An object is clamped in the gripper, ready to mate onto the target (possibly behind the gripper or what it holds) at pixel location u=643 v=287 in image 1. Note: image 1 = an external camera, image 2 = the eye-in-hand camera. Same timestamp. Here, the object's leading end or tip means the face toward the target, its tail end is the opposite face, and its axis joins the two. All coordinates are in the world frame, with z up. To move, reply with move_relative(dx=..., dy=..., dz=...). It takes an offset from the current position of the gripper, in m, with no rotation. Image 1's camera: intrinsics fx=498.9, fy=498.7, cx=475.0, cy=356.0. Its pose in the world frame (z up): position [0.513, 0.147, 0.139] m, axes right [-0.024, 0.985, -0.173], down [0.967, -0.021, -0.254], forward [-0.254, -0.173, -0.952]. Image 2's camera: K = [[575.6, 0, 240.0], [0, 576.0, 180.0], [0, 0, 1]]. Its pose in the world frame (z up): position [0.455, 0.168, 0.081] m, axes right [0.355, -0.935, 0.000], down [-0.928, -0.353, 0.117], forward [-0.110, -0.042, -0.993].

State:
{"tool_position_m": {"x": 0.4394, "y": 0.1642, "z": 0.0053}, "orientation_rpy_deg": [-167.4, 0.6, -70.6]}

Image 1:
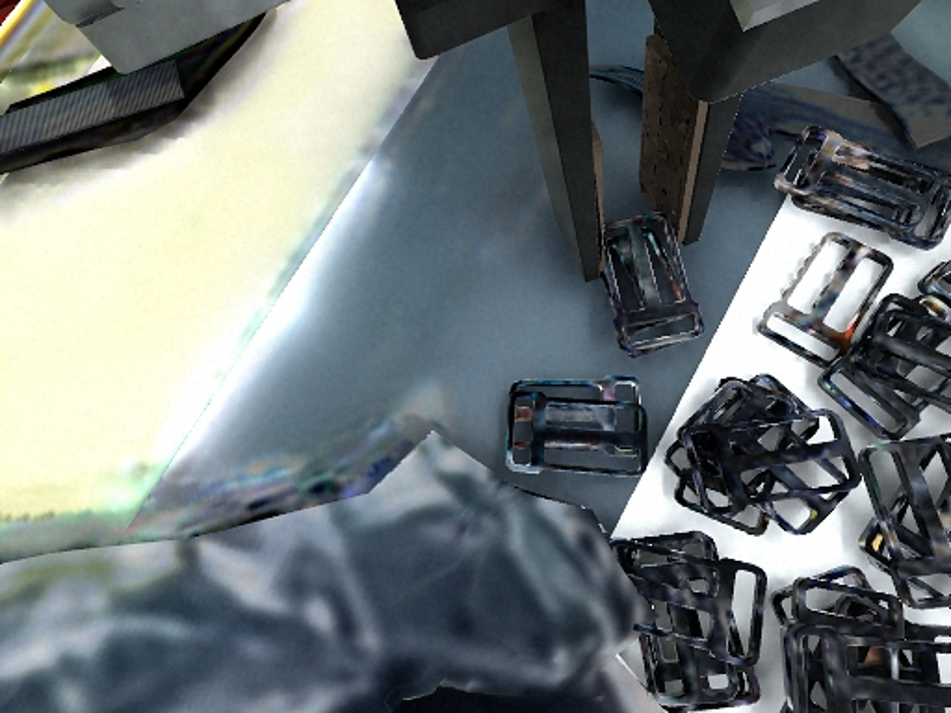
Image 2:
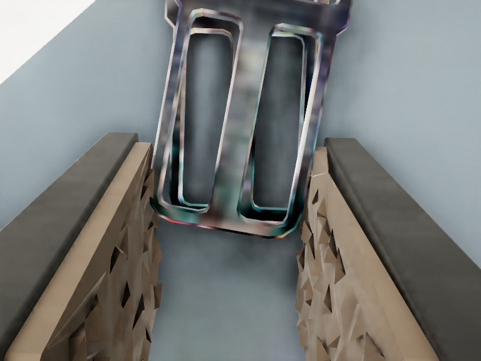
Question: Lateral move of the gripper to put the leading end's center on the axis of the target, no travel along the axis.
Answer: move_relative(dx=-0.0004, dy=0.0002, dz=0.0000)
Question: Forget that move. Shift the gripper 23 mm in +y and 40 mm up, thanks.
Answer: move_relative(dx=0.0000, dy=0.0230, dz=0.0400)
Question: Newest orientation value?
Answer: [-167.4, 0.6, -70.6]
